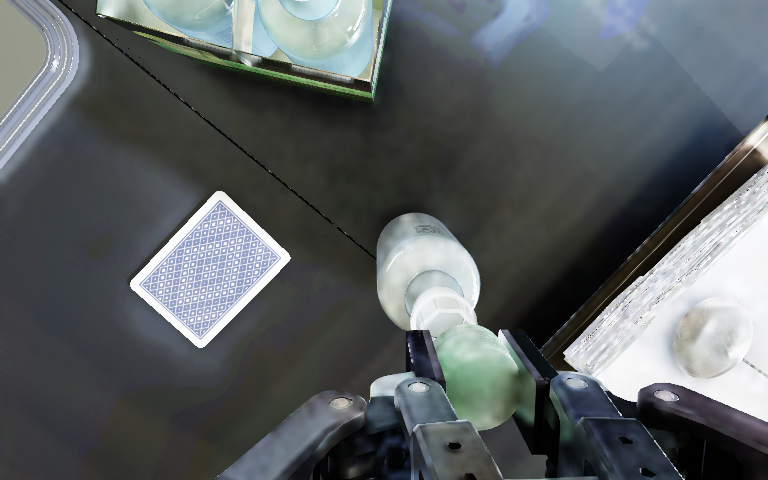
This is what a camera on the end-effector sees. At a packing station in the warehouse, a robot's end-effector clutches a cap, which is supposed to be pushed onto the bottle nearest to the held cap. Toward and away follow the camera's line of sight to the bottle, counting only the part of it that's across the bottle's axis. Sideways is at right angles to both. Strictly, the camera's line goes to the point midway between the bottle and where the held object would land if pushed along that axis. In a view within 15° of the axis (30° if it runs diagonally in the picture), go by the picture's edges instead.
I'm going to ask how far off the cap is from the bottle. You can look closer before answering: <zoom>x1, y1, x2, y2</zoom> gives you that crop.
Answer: <zoom>380, 290, 540, 450</zoom>
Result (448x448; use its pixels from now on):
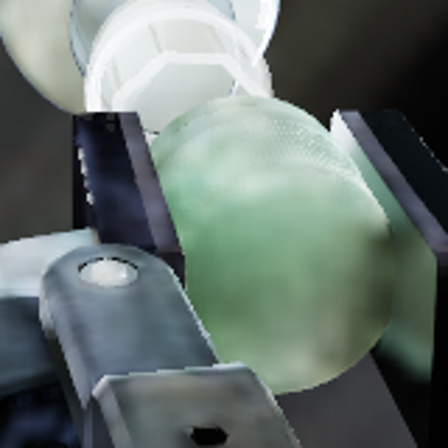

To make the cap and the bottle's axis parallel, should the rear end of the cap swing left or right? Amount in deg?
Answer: 1° left

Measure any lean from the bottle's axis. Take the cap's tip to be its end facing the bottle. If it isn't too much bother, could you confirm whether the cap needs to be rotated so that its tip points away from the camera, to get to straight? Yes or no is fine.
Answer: Yes
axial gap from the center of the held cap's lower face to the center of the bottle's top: 14.8 mm
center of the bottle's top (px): (190, 128)
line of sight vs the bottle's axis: 22°
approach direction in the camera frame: [-0.02, -0.17, 0.99]

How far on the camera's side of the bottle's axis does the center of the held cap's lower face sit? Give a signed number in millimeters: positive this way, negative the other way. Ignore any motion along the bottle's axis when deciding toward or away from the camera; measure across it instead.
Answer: -4.1

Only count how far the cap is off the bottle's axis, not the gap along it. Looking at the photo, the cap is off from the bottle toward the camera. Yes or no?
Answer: No
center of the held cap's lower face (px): (239, 199)
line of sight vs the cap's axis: 27°
